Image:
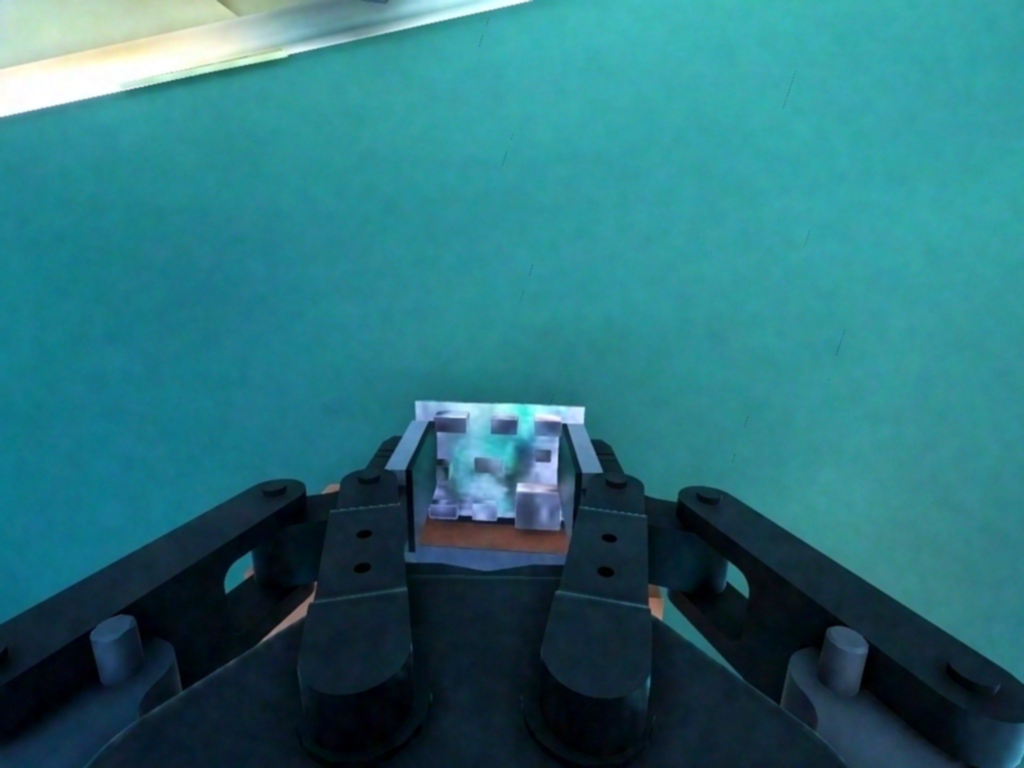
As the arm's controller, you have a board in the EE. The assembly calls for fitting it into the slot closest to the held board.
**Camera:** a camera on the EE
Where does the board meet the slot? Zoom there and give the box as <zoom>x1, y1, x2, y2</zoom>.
<zoom>270, 320, 640, 690</zoom>
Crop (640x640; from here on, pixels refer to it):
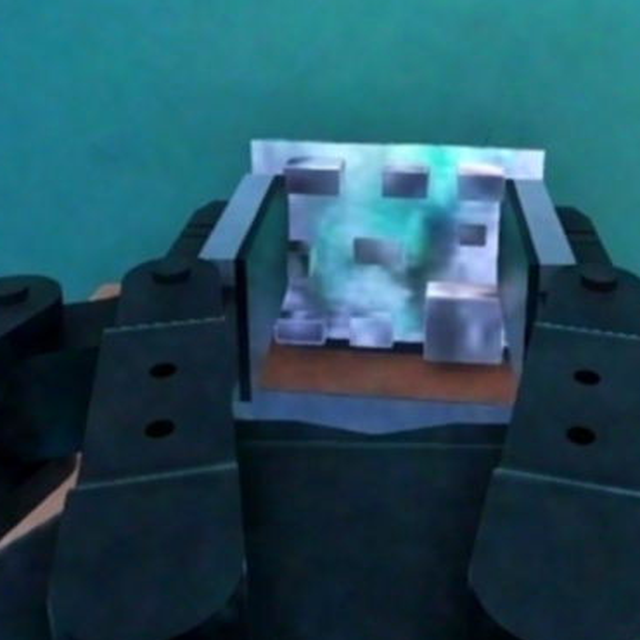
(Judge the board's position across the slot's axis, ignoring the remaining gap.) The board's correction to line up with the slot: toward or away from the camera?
Away
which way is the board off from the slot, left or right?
left
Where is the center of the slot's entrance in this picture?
(411, 338)
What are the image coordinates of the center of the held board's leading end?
(392, 349)
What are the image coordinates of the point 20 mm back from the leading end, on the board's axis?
(393, 248)
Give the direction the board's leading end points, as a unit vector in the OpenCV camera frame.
[-0.02, 0.97, 0.24]
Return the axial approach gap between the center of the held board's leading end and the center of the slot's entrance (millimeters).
2
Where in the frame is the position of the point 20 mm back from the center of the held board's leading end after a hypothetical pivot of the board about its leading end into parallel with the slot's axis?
(395, 248)
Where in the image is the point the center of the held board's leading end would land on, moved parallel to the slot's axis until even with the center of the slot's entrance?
(392, 358)
